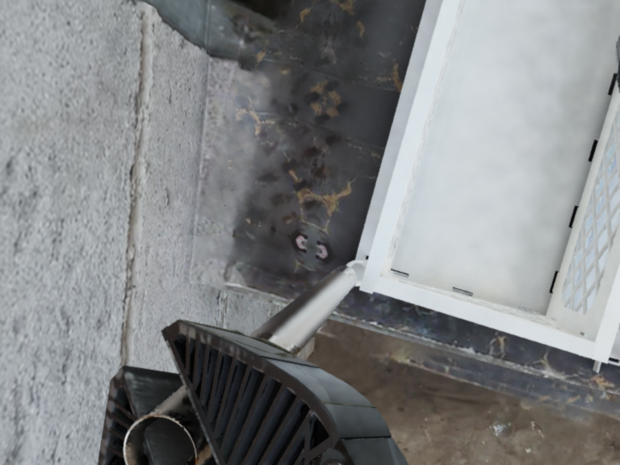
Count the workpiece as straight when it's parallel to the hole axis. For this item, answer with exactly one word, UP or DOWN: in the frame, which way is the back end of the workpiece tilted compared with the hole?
DOWN

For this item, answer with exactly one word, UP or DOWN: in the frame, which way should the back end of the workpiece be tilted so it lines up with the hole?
UP

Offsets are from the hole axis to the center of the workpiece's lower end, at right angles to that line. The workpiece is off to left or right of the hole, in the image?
Right

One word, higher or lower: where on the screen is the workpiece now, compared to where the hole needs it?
higher

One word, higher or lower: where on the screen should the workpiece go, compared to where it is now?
lower

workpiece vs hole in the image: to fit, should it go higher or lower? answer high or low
low

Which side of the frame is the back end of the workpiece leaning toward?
Left
